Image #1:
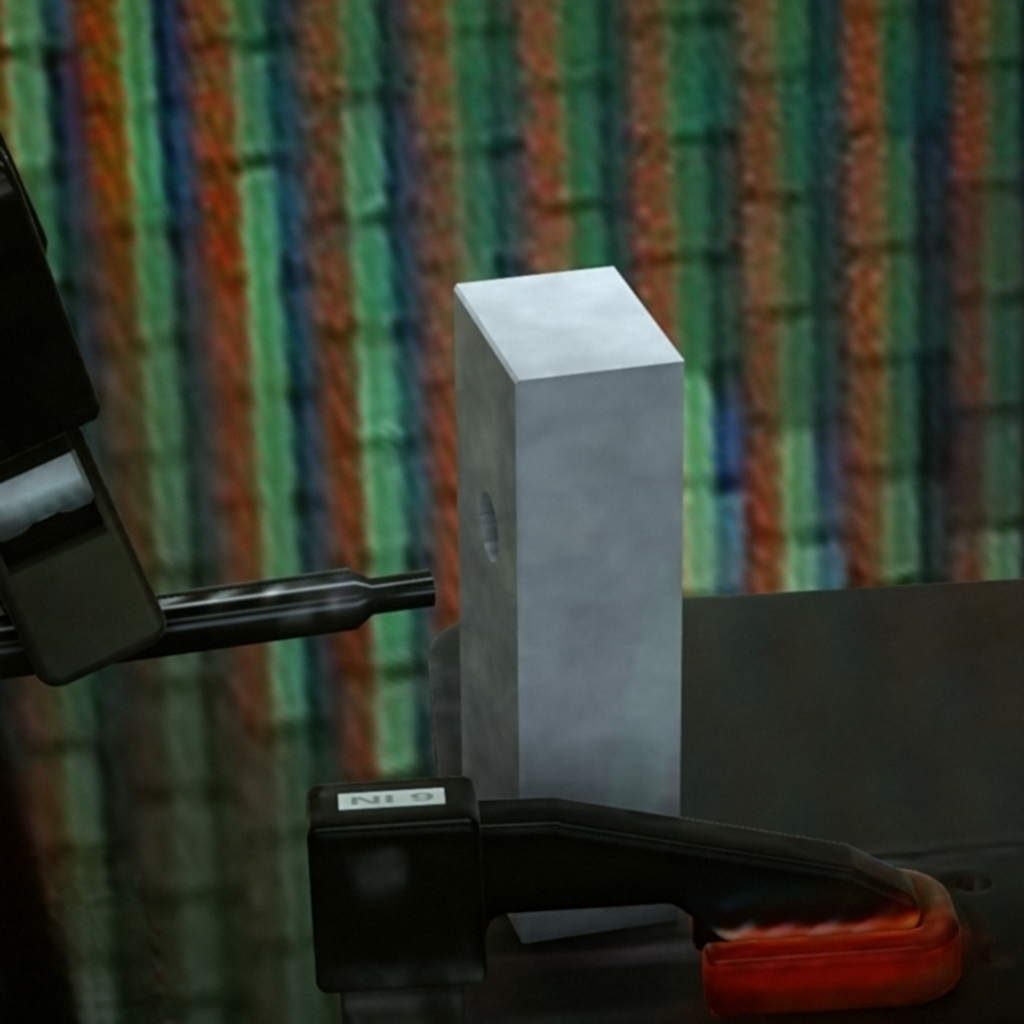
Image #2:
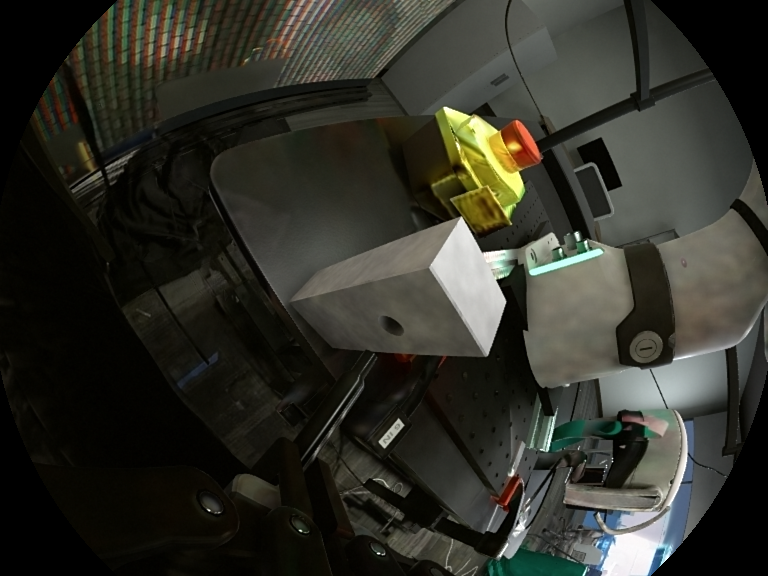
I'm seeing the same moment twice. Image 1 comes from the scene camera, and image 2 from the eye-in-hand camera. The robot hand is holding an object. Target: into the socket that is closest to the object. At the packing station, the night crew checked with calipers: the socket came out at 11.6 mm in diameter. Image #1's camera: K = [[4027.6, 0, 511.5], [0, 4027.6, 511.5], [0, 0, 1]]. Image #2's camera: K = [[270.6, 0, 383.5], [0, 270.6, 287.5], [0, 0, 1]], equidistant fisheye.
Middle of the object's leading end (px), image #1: (430, 588)

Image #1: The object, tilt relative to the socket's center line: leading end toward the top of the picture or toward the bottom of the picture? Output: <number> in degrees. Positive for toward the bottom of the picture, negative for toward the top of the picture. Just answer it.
0

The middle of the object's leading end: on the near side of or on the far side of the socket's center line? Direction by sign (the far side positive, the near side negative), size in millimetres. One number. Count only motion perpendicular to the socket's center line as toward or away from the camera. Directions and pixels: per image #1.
-0.5
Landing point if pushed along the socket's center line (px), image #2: (384, 333)
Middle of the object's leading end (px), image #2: (371, 354)
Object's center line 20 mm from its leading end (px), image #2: (342, 395)
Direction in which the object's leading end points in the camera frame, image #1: [0.96, -0.13, 0.23]
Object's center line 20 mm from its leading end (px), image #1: (308, 604)
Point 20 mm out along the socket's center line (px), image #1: (367, 542)
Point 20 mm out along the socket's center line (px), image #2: (362, 367)
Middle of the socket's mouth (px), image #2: (390, 326)
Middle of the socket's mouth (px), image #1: (489, 526)
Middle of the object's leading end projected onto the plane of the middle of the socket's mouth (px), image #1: (496, 579)
